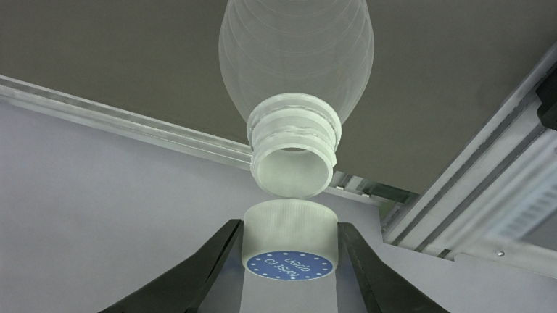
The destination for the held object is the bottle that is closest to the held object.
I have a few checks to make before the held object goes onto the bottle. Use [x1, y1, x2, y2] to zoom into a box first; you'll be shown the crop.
[190, 110, 390, 310]
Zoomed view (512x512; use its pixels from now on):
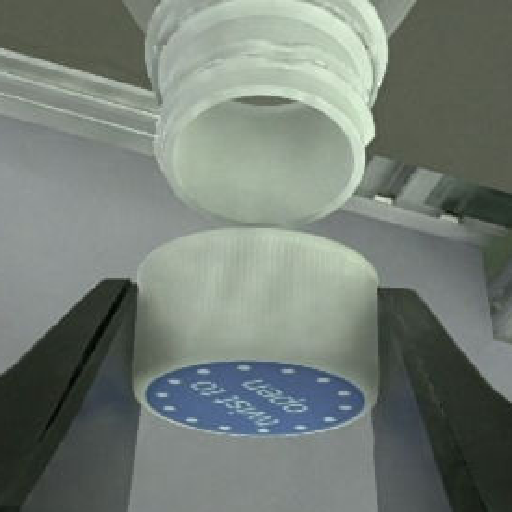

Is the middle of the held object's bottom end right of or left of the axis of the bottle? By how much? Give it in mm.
Left, 0.2 mm

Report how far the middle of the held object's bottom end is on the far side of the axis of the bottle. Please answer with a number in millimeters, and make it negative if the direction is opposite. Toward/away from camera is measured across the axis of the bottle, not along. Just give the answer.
15.0

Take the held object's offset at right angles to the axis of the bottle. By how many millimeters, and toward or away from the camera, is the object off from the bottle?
15.0 mm away from the camera.

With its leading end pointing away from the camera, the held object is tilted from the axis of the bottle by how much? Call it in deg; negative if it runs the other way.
-14

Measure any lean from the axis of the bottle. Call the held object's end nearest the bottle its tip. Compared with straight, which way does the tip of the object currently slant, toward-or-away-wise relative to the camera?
Toward the camera

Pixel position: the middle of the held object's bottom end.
(257, 282)

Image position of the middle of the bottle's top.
(262, 163)

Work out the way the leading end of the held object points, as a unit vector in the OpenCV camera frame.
[0.04, -0.84, 0.54]

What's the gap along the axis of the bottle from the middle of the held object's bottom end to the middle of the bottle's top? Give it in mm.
6.2 mm

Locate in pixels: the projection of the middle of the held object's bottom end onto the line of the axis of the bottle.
(261, 201)

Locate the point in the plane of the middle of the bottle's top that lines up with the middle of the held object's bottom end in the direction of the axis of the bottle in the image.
(258, 244)

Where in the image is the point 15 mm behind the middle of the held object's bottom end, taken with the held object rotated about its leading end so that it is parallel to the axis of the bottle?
(254, 383)
